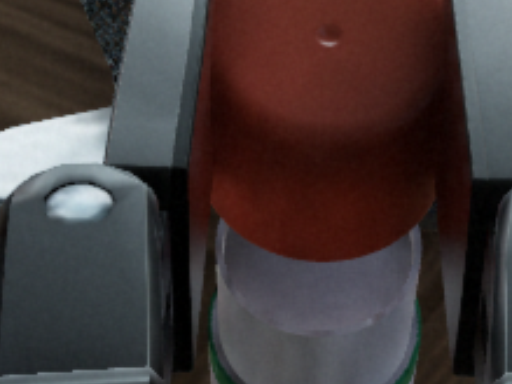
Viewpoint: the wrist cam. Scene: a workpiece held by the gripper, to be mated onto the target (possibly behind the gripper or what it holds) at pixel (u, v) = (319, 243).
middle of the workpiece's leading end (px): [321, 155]
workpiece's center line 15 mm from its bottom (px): [326, 74]
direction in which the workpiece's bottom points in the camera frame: [-0.07, 0.54, 0.84]
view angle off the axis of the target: 30 degrees
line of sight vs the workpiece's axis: 32 degrees
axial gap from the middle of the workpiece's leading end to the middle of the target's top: 14.4 mm
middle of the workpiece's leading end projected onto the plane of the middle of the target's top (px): [317, 223]

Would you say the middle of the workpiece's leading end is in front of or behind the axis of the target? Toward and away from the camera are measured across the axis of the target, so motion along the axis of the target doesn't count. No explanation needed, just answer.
behind

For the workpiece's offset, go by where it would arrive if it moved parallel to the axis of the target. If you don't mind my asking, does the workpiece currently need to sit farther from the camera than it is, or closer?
closer

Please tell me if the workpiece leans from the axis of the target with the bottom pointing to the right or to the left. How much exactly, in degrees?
left, 1 degree

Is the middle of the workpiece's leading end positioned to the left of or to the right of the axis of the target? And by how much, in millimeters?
left, 0.3 mm
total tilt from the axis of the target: 1 degree
